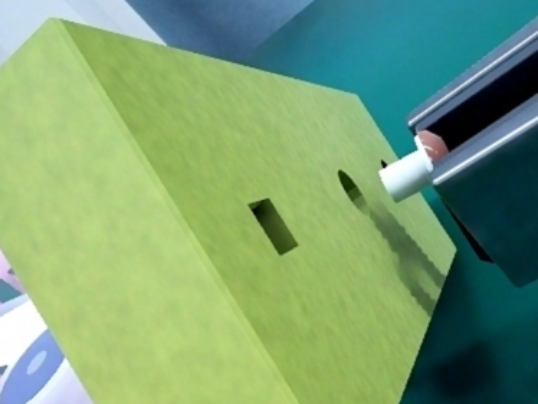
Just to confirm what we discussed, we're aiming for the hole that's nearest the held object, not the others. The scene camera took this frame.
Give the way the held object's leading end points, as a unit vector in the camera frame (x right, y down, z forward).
[-0.84, 0.45, 0.31]
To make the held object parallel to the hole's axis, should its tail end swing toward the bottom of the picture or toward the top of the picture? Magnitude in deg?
up, 5°
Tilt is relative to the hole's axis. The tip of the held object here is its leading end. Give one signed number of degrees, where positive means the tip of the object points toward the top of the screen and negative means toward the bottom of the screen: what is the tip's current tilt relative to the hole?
5
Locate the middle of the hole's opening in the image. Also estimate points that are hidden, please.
(353, 192)
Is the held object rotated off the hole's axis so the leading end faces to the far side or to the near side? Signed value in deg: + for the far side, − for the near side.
-3
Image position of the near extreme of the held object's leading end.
(386, 188)
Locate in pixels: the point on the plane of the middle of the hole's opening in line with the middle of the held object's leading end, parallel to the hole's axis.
(362, 203)
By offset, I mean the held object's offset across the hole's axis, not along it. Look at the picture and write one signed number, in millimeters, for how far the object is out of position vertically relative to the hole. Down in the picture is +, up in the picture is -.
+2.6 mm
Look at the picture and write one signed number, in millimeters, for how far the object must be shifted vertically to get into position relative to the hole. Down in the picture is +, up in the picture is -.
-2.6 mm
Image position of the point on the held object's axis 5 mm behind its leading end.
(413, 173)
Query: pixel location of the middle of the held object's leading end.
(388, 187)
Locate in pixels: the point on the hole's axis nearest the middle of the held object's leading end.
(379, 175)
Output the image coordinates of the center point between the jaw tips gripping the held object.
(463, 199)
